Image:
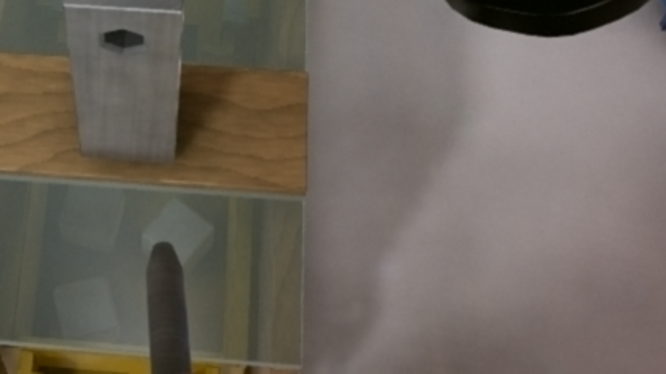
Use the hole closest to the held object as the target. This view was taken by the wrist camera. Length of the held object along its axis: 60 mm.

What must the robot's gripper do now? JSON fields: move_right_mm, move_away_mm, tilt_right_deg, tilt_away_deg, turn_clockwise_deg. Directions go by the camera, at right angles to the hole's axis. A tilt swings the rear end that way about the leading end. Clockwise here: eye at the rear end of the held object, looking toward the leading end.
{"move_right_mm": -9.1, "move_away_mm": 3.1, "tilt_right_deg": -6, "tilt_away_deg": 18, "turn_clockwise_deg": 0}
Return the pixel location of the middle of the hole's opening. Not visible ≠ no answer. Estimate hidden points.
x=123, y=41
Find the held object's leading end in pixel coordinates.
x=162, y=246
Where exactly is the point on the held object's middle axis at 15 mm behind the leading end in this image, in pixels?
x=168, y=328
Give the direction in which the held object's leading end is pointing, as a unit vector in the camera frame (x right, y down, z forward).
[-0.01, -0.70, 0.71]
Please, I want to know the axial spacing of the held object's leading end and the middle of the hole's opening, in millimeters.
37.2
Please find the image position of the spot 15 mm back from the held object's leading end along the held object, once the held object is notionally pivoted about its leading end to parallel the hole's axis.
x=156, y=341
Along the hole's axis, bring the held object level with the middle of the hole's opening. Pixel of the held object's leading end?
x=176, y=37
